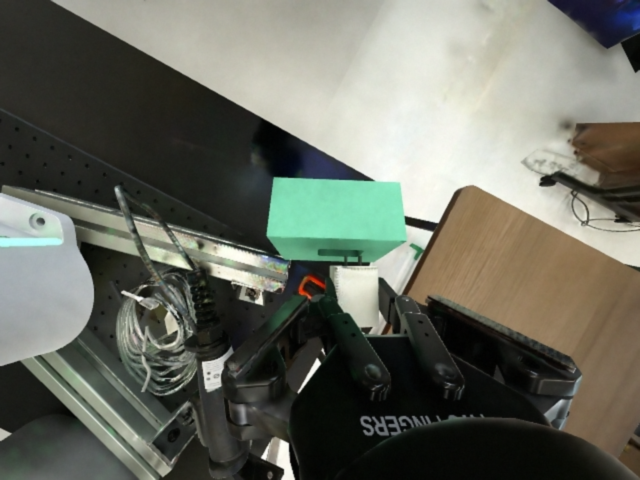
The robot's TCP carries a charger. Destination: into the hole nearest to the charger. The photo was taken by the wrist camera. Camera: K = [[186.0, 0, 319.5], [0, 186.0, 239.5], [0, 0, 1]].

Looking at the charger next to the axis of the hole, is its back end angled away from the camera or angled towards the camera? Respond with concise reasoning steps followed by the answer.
If it were straight, the charger would be seen about 77° from end-on
It's seen about 87° from end-on
Its back end leans 87 - 77 = 10° away from the camera, so its leading end points towards the camera
Answer: Away
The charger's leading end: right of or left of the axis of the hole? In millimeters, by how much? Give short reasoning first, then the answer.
Leading end at (352, 255), hole at (339, 253)
Gap along the axis ≈ 5.6 mm
Pushed straight in, it lands at (352, 249)
Its miss has a component of 13.0 px right
Scale that way ≈ 1.09 px/mm
Offset = 13.0 / 1.09 = 11.9 mm
Answer: 11.9 mm right
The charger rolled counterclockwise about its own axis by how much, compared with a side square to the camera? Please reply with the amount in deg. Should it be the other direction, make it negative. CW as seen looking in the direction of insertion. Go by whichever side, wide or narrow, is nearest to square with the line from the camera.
-18
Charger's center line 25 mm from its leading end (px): (353, 284)
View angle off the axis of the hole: 76°
